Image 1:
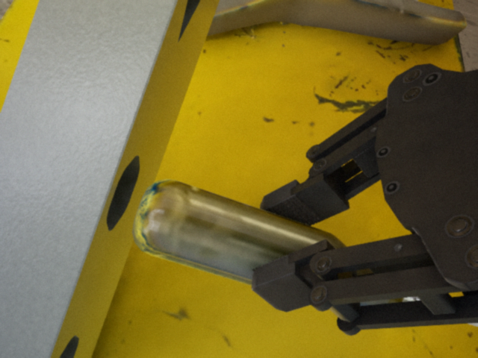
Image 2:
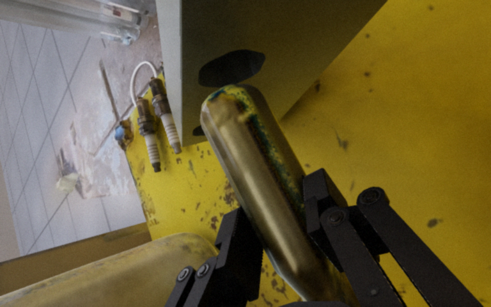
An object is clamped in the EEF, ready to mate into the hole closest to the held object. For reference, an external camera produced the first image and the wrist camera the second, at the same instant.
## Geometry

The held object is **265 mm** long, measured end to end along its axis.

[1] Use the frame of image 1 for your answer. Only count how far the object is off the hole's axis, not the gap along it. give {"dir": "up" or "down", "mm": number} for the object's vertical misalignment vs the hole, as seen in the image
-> {"dir": "down", "mm": 3.7}

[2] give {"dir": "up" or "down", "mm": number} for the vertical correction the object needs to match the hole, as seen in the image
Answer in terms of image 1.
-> {"dir": "up", "mm": 3.7}

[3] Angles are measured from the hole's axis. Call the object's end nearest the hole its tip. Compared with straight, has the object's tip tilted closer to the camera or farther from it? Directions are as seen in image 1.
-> Closer to the camera.

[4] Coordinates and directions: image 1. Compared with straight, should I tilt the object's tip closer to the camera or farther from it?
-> Farther from the camera.

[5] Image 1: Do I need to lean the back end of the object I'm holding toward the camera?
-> Yes.

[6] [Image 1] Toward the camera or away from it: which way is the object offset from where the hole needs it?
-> Toward

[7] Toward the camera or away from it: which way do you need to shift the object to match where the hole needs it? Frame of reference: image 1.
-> Away

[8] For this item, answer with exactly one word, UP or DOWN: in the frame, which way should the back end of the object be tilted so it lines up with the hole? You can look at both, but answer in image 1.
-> DOWN

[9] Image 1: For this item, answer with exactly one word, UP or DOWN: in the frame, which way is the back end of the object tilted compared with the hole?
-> UP
